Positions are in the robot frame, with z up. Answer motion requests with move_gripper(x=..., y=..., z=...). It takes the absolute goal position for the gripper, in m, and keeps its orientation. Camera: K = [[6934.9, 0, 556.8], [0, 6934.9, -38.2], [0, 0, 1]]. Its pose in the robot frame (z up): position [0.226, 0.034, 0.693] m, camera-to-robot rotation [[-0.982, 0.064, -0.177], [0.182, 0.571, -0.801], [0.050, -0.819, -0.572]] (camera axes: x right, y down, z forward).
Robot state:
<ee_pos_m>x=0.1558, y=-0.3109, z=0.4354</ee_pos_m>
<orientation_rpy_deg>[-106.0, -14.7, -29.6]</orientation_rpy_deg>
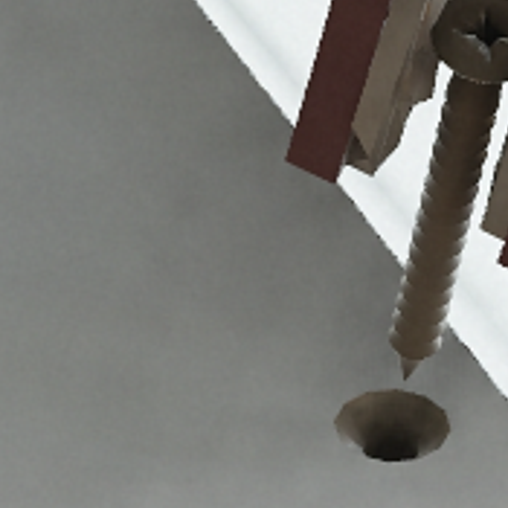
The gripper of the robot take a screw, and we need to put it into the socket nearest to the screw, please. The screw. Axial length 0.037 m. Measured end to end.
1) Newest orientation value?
[-106.0, -14.7, -29.6]
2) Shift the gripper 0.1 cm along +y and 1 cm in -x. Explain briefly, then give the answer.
Now at x=0.1558, y=-0.3109, z=0.4354
Move by x=-0.0100, y=0.0010, z=0.0000
x: 0.1558 - 0.0100 = 0.1458
y: -0.3109 + 0.0010 = -0.3099
z: 0.4354 + 0.0000 = 0.4354
Final answer: move_gripper(x=0.1458, y=-0.3099, z=0.4354)
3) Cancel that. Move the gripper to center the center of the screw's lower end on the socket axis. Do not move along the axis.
move_gripper(x=0.1569, y=-0.3088, z=0.4354)
